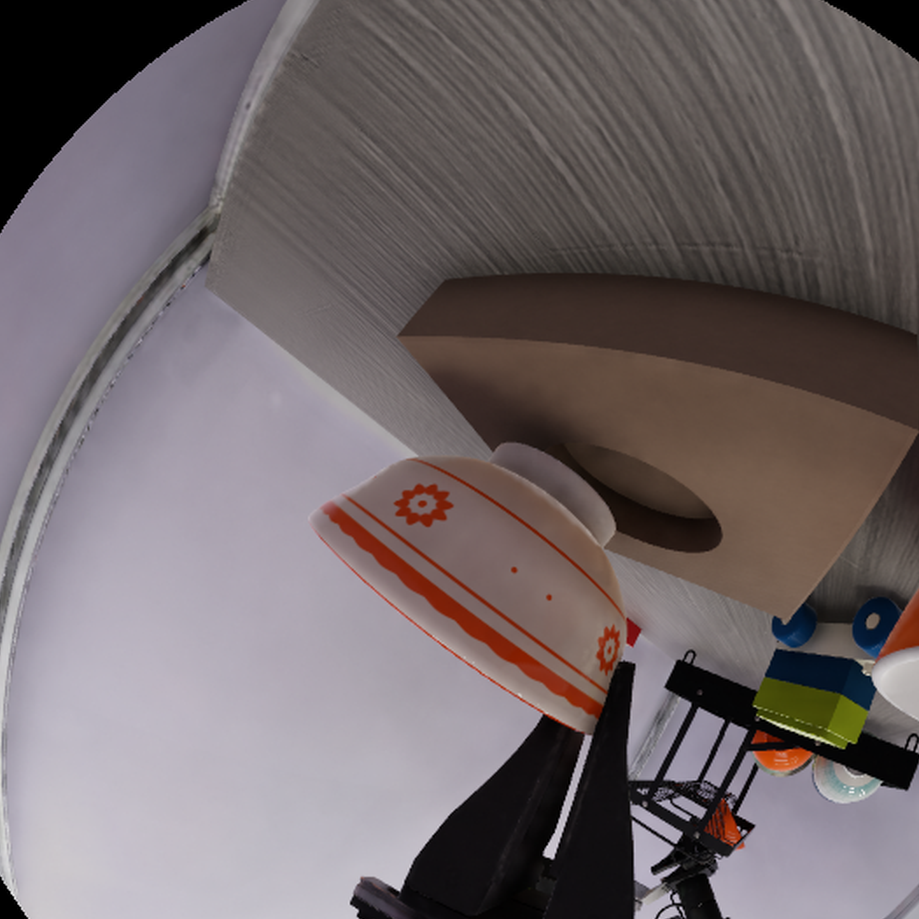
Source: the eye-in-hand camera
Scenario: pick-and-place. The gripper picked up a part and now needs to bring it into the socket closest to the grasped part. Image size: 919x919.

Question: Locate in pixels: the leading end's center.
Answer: (555, 491)
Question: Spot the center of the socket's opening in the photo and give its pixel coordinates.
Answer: (628, 503)
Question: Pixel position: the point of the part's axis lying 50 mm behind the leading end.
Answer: (468, 607)
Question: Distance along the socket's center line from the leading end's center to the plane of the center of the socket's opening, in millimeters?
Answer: 9.4 mm
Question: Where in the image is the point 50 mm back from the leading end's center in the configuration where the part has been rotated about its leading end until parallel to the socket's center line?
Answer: (486, 619)
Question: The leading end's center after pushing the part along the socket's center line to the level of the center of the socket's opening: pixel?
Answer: (567, 469)
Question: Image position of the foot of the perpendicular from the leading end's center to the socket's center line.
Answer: (618, 526)
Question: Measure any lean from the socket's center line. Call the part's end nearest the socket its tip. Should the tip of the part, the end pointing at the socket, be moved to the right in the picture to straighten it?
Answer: No
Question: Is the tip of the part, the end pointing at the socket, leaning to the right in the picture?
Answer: Yes
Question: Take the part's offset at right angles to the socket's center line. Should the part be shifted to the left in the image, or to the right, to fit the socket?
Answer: It should be shifted to the right.
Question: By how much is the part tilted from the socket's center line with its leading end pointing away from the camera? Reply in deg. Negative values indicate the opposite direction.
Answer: 2
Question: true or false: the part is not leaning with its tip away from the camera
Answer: false
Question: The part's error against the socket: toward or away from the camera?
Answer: Toward
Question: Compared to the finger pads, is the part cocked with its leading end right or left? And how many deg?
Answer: Right, 19°
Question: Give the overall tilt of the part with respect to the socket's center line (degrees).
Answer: 9°
